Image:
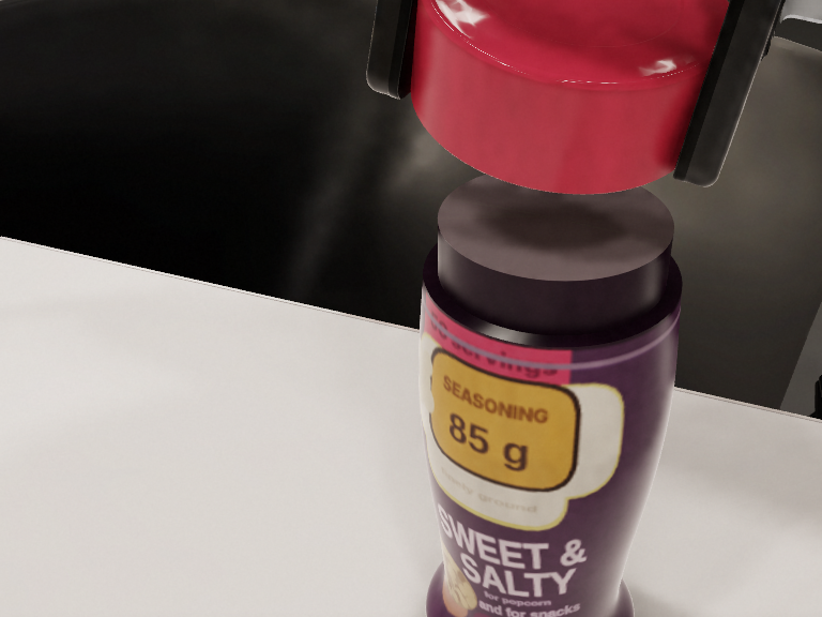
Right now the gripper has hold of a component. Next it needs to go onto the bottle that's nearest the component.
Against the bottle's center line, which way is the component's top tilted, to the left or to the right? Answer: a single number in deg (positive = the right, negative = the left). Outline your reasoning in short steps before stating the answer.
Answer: Leading end at [555, 99]
10 mm back along its center line: [566, 49]
If it were straight, that would be at [558, 42]
The difference has a component of 7.5 px to the right
At about 6.15 px/mm, that's 7.5 / 6.15 = 1.2 mm
Its top leans asin(1.2 / 10) = 7° that way, so its leading end points to the left
Final answer: +7
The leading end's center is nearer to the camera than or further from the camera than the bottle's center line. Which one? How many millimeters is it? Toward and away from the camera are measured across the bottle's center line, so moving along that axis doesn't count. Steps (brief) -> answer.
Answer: Leading end at [555, 99], bottle at [554, 217]
Gap along the axis ≈ 21.2 mm
Pushed straight on, it lands at [548, 209]
Its miss has a component of 7.6 px further from the camera
Scale that way ≈ 2.67 px/mm
Offset = 7.6 / 2.67 = 2.8 mm
Final answer: Further, 2.8 mm
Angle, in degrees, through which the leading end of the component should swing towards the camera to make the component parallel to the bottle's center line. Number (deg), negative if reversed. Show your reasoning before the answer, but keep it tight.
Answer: If it were straight, the component would be seen about 67° from end-on
It's seen about 55° from end-on
Its top leans 67 - 55 = 12° nearer to the camera, so its leading end points further from the camera
Final answer: +12
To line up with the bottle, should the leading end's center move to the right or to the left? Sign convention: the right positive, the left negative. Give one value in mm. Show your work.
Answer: Leading end at [555, 99], bottle at [554, 217]
Gap along the axis ≈ 21.2 mm
Pushed straight on, it lands at [548, 209]
Its miss has a component of 6.4 px to the left
Scale that way ≈ 5.58 px/mm
Offset = 6.4 / 5.58 = 1.1 mm
Final answer: +1.1
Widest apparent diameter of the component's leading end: 293 px
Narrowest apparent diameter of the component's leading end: 170 px
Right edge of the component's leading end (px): [700, 120]
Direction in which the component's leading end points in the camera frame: [-0.07, 0.68, 0.73]
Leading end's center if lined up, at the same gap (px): [561, 106]
